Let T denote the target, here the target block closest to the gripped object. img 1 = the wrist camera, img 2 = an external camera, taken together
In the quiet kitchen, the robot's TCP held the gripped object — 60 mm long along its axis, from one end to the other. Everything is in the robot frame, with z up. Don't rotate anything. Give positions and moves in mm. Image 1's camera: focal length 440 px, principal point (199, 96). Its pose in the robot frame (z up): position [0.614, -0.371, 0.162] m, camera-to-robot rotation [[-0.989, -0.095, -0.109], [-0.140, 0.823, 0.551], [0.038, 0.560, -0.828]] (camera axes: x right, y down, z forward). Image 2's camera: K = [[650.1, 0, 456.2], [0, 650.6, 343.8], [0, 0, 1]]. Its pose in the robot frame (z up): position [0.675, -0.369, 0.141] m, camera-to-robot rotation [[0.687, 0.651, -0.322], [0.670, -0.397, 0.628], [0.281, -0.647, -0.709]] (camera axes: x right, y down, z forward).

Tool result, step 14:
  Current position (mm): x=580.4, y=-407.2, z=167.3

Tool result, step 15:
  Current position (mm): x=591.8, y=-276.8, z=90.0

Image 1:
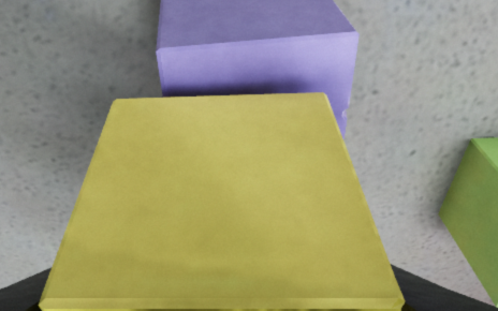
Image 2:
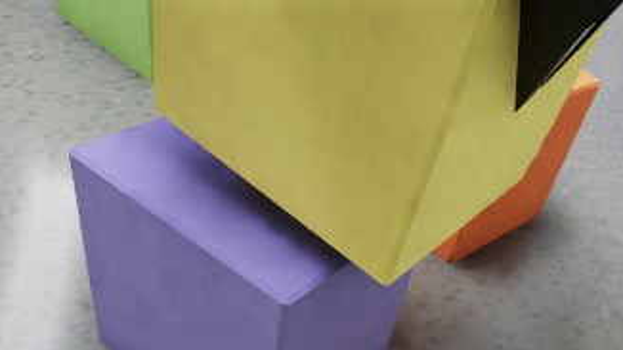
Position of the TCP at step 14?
x=580.4, y=-407.2, z=167.3
